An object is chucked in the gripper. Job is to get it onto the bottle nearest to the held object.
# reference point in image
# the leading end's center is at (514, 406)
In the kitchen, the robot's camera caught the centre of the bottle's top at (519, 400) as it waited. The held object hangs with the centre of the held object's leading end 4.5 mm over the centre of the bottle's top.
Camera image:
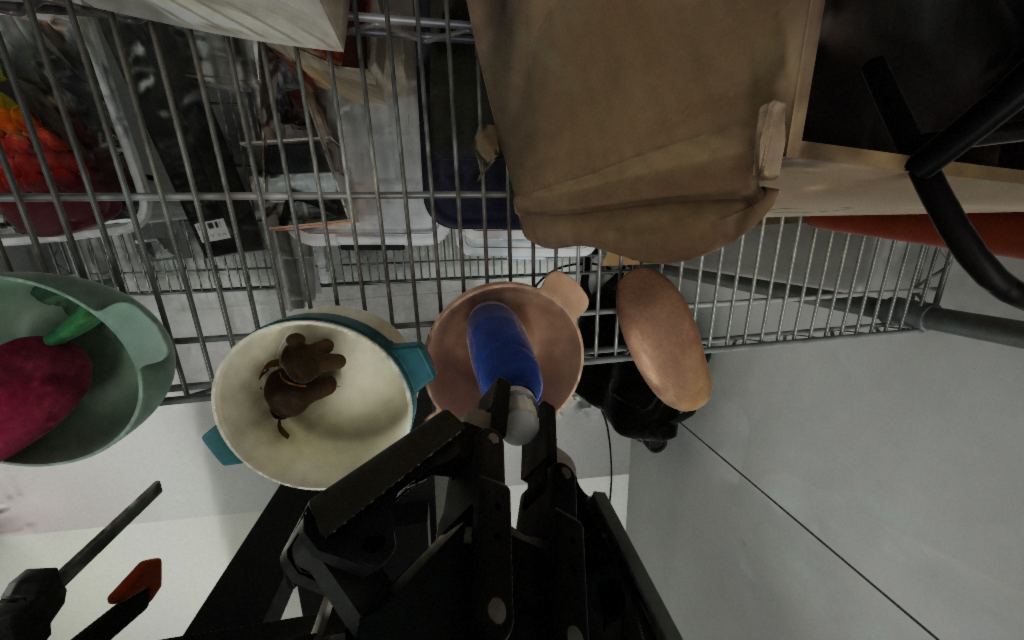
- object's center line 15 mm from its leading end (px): (517, 418)
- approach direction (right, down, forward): [-0.18, -0.25, 0.95]
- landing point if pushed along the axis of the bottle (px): (512, 402)
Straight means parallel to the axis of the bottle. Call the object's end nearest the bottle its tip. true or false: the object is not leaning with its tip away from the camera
false
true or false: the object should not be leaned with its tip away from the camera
true
